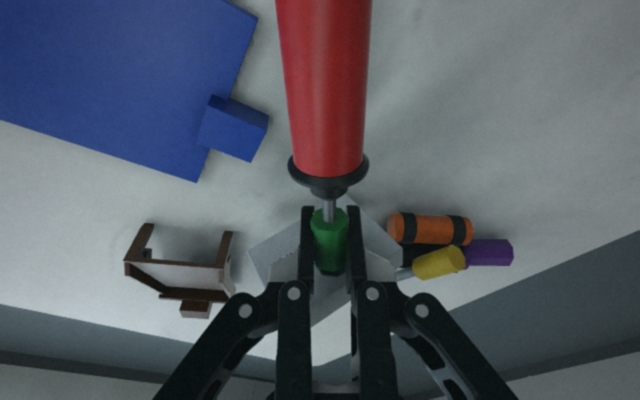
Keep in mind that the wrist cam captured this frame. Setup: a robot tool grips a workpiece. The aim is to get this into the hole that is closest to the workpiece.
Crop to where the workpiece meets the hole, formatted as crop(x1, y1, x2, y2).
crop(230, 160, 420, 350)
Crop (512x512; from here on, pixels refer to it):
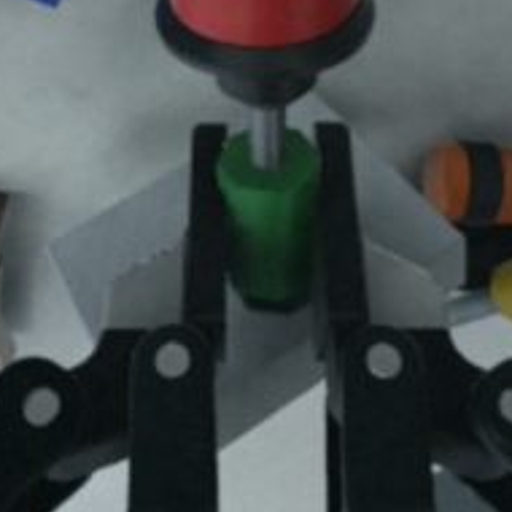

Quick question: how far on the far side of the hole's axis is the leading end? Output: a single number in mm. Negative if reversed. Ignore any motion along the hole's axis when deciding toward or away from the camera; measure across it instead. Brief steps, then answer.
Leading end at (271, 264), hole at (280, 267)
Gap along the axis ≈ 16.4 mm
Pushed straight in, it lands at (285, 308)
Its miss has a component of 41.3 px closer to the camera
Scale that way ≈ 4.2 px/mm
Offset = 41.3 / 4.2 = 9.8 mm
Final answer: -9.8

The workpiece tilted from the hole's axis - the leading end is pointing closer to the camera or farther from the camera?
Closer

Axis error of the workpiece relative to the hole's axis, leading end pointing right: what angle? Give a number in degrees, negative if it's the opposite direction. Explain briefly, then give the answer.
Leading end at (271, 264)
50 mm back along its center line: (265, 48)
If it were straight, that would be at (210, 75)
The difference has a component of 61.3 px right
At about 6.89 px/mm, that's 61.3 / 6.89 = 8.9 mm
Its back end leans asin(8.9 / 50) = 10° that way, so its leading end points left
Final answer: -10
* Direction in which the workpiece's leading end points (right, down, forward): [0.04, 0.76, 0.64]
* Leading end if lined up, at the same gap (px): (266, 221)
